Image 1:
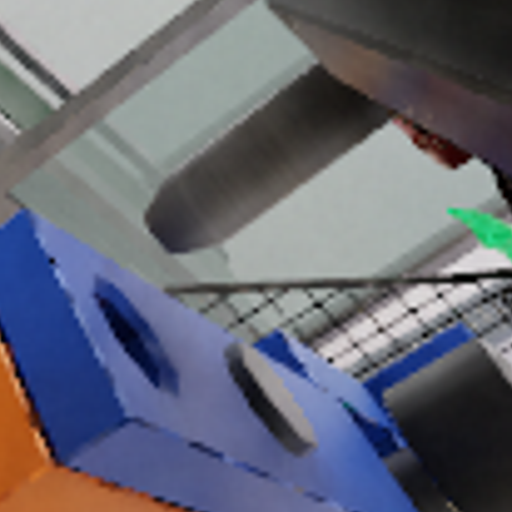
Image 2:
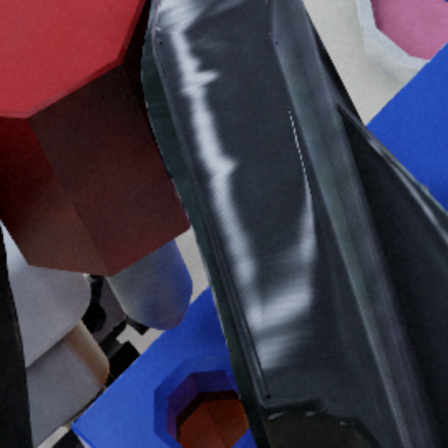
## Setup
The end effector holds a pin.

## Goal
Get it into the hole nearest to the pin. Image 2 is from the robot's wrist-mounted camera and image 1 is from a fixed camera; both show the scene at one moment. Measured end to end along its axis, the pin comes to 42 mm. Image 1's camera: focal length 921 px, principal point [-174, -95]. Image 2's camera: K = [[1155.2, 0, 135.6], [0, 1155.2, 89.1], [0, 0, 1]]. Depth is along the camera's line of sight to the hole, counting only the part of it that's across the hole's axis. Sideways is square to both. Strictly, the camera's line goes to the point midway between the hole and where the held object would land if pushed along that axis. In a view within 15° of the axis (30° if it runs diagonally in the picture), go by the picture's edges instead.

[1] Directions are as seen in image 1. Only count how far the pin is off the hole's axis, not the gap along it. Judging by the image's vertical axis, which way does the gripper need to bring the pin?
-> Down

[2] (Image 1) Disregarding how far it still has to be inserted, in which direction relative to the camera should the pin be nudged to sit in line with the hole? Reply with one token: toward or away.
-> toward
